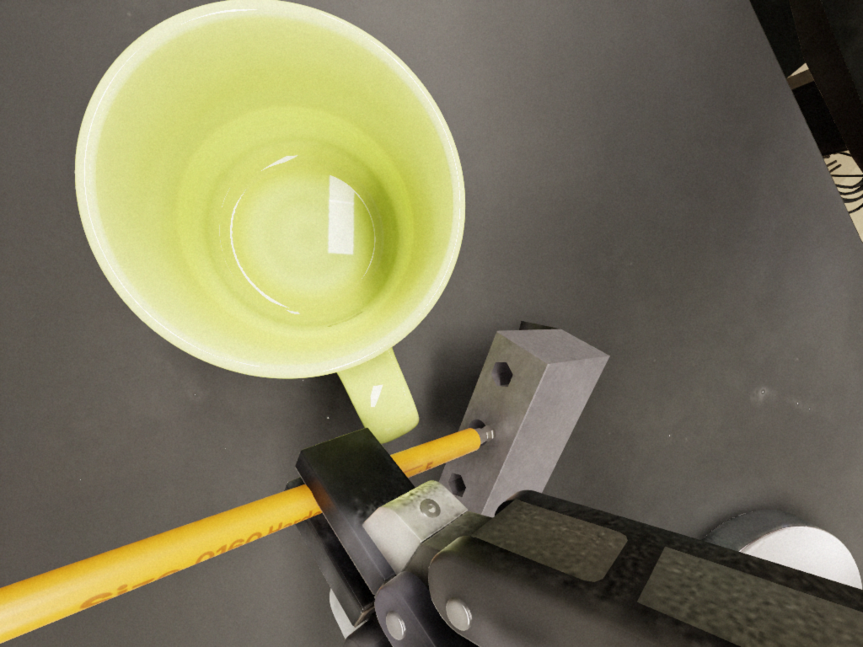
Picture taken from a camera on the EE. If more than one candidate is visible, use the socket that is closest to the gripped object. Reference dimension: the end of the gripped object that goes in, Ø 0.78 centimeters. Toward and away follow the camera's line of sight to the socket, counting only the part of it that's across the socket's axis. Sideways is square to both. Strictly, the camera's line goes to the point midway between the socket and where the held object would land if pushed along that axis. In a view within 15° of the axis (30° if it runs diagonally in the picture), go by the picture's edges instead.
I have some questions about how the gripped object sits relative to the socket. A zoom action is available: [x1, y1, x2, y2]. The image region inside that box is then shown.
[420, 360, 520, 460]
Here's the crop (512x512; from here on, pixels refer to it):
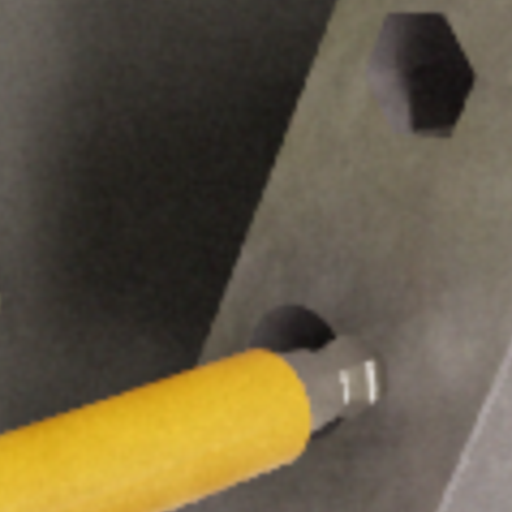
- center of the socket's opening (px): x=298, y=372
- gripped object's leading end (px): x=367, y=368
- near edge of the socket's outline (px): x=346, y=358
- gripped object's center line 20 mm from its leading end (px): x=180, y=439
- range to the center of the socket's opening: 16.4 cm
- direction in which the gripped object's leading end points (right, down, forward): [0.72, -0.05, 0.70]
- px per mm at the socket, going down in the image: 13.9
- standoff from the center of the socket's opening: 0.5 mm
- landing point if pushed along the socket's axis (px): x=371, y=367

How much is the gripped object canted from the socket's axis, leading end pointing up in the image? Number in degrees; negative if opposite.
3

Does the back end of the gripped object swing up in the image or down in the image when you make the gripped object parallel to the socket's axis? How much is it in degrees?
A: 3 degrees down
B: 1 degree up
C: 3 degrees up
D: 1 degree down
C

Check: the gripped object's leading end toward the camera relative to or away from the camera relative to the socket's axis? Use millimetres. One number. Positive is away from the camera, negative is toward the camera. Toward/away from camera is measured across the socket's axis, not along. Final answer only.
-7.2

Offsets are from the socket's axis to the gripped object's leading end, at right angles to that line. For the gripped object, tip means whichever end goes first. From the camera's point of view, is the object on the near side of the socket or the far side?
The near side.

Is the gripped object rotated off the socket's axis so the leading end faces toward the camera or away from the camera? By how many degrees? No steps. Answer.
1 degree away
